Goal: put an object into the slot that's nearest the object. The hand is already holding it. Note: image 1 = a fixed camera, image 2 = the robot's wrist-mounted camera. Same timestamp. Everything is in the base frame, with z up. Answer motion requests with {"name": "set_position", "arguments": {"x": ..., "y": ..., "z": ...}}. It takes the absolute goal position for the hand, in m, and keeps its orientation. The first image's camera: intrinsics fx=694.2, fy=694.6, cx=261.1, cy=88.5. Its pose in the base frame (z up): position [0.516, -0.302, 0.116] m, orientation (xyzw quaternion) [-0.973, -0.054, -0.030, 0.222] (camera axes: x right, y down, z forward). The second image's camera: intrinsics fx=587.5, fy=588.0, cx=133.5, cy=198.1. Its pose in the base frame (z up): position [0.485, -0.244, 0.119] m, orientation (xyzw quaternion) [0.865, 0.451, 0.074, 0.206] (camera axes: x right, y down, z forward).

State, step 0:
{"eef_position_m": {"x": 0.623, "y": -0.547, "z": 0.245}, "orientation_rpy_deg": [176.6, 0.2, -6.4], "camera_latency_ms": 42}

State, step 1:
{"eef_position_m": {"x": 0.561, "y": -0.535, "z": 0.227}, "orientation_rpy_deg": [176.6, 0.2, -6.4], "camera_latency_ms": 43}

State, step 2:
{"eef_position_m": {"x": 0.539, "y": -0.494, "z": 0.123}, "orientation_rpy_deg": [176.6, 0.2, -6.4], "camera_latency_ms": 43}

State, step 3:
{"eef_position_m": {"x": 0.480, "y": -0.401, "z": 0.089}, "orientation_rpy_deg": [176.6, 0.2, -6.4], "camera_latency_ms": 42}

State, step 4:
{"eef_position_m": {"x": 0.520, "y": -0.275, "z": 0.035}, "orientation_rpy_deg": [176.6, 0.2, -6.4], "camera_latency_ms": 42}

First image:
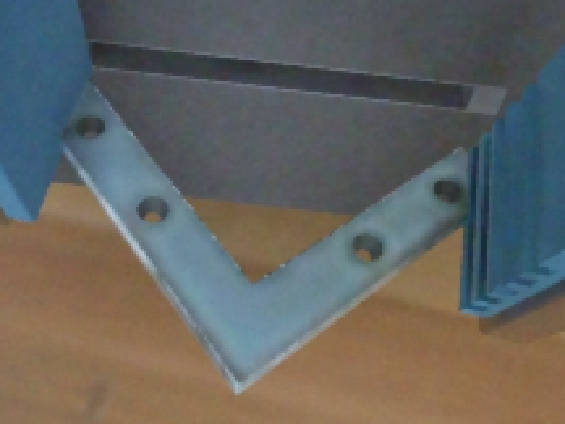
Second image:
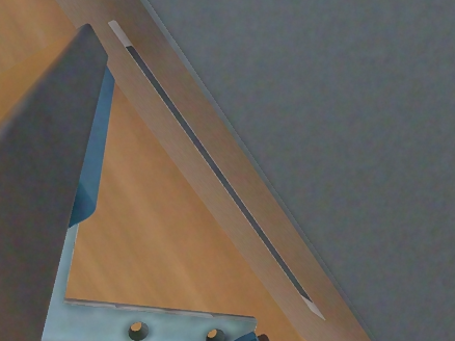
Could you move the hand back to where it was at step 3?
{"name": "set_position", "arguments": {"x": 0.480, "y": -0.401, "z": 0.089}}
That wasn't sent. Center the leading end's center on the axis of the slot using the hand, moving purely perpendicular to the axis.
{"name": "set_position", "arguments": {"x": 0.520, "y": -0.275, "z": 0.035}}
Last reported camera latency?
42 ms
